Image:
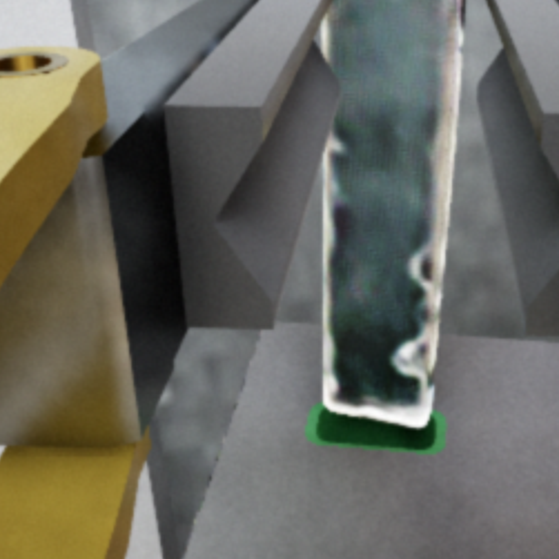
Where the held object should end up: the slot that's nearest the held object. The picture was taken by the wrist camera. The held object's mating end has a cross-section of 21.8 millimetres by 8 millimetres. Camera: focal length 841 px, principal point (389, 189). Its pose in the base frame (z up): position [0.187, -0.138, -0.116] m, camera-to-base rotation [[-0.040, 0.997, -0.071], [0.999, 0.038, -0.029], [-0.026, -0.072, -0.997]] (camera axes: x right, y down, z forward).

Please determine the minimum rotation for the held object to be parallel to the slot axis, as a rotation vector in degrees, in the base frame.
[0, 1, 1]
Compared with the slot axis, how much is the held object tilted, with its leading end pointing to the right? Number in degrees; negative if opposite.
-1
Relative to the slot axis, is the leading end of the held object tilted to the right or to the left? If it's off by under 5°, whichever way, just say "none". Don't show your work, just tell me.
none
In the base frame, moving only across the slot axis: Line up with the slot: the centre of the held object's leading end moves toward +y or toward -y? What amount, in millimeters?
-y, 0.1 mm
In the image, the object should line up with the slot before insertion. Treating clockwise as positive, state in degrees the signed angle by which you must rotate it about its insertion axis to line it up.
-8°
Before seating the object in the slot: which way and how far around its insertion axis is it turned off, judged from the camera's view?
clockwise 8°
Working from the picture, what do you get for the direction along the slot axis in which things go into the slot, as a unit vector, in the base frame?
[0.83, 0.00, -0.56]
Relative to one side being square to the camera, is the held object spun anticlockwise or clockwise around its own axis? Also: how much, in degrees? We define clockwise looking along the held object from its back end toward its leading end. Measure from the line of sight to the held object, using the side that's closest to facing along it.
Clockwise, 12°
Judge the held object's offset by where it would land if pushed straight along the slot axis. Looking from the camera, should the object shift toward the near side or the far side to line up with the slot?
Near side
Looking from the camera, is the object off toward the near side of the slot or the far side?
Far side
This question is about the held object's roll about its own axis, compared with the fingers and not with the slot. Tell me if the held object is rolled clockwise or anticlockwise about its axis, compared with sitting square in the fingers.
Clockwise
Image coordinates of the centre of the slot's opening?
(376, 426)
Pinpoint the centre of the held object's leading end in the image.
(377, 411)
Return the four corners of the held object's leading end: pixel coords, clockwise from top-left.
(332, 389), (432, 408), (425, 434), (322, 414)
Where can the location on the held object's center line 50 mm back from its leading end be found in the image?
(385, 195)
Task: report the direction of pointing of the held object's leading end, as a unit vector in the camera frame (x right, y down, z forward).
[-0.03, 0.87, 0.49]
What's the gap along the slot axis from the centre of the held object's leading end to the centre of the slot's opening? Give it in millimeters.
2.2 mm
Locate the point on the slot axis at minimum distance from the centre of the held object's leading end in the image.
(376, 418)
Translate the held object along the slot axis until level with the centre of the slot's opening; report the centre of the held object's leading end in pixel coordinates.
(377, 419)
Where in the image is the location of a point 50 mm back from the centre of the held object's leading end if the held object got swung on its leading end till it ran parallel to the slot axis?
(381, 196)
